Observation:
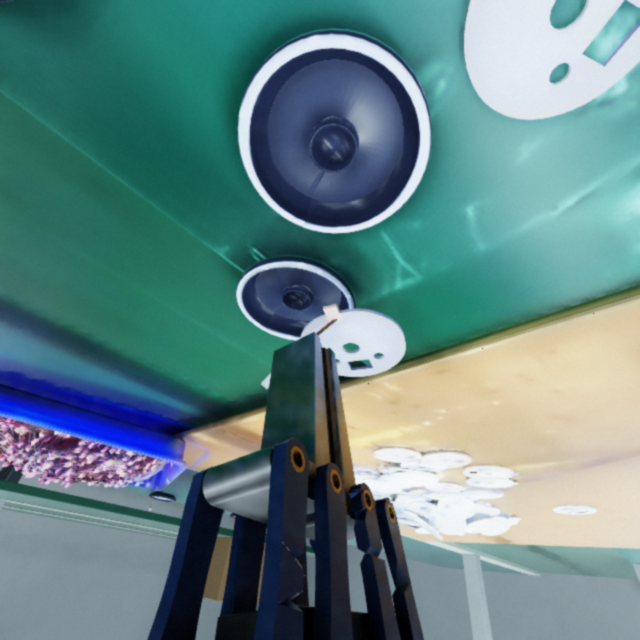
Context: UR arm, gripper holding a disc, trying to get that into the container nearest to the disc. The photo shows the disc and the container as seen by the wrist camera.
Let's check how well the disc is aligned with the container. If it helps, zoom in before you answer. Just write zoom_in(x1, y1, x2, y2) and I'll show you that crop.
zoom_in(160, 140, 550, 530)
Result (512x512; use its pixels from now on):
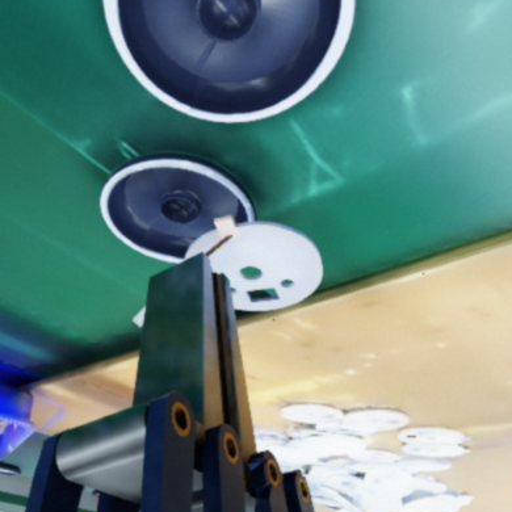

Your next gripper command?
Move the disc 31 mm left and 4 mm away from the camera. Then guide it straight in.

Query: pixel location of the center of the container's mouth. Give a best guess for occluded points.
(177, 219)

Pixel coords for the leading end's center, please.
(248, 267)

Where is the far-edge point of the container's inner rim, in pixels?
(176, 259)

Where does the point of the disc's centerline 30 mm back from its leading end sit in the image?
(243, 338)

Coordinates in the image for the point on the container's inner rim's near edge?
(179, 167)

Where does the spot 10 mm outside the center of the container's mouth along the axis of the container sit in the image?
(174, 237)

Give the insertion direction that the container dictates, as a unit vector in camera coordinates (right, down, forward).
[0.11, -0.78, 0.62]

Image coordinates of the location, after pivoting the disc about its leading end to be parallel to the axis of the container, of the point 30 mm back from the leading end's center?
(243, 339)

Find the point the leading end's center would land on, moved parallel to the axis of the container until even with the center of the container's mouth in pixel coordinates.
(251, 223)
